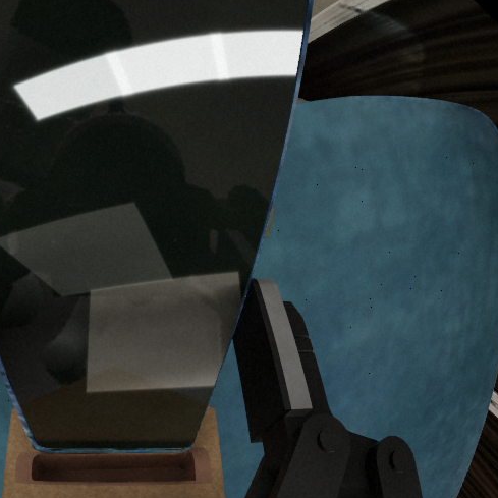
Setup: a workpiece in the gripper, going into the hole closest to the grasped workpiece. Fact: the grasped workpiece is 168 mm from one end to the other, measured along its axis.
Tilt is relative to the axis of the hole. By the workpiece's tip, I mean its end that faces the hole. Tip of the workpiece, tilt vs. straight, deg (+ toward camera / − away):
7°

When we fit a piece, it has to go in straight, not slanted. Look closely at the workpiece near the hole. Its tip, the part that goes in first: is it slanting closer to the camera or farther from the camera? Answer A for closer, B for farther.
A

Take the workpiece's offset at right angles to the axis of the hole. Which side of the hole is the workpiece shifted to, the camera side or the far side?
The far side, 8 mm.
